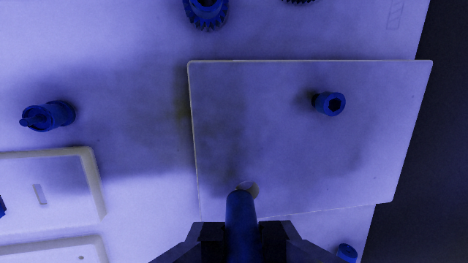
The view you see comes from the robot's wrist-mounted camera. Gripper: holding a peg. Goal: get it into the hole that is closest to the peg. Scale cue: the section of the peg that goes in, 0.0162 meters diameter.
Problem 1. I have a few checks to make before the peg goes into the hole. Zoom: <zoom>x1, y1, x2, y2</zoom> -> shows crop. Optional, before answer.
<zoom>150, 113, 300, 263</zoom>
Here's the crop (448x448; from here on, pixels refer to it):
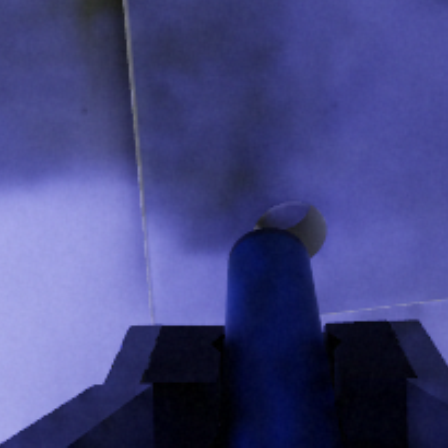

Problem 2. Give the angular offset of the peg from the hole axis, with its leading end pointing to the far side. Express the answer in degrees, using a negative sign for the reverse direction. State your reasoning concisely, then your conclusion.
If it were straight, the peg would be seen about 40° from end-on
It's seen about 38° from end-on
Its back end leans 40 - 38 = 2° to the near side, so its leading end points to the far side
Answer: +2

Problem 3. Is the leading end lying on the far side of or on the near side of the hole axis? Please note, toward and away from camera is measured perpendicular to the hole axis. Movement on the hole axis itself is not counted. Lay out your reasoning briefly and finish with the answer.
Leading end at (268, 261), hole at (290, 235)
Gap along the axis ≈ 12.2 mm
Pushed straight in, it lands at (259, 224)
Its miss has a component of 19.5 px to the near side
Scale that way ≈ 3.8 px/mm
Offset = 19.5 / 3.8 = 5.1 mm
Answer: near side

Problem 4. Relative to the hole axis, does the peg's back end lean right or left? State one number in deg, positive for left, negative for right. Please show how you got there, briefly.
Leading end at (268, 261)
30 mm back along its center line: (276, 398)
If it were straight, that would be at (305, 398)
The difference has a component of 28.1 px left
At about 6.97 px/mm, that's 28.1 / 6.97 = 4.0 mm
Its back end leans asin(4.0 / 30) = 8° that way, so its leading end points right
Answer: +8

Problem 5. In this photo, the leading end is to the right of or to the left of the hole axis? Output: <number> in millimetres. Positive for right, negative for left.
-5.9

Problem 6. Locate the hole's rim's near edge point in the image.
(281, 203)

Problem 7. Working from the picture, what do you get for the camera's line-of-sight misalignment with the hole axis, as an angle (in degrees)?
38 degrees

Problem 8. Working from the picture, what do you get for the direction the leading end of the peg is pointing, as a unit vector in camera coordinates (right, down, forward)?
[0.00, -0.29, 0.96]
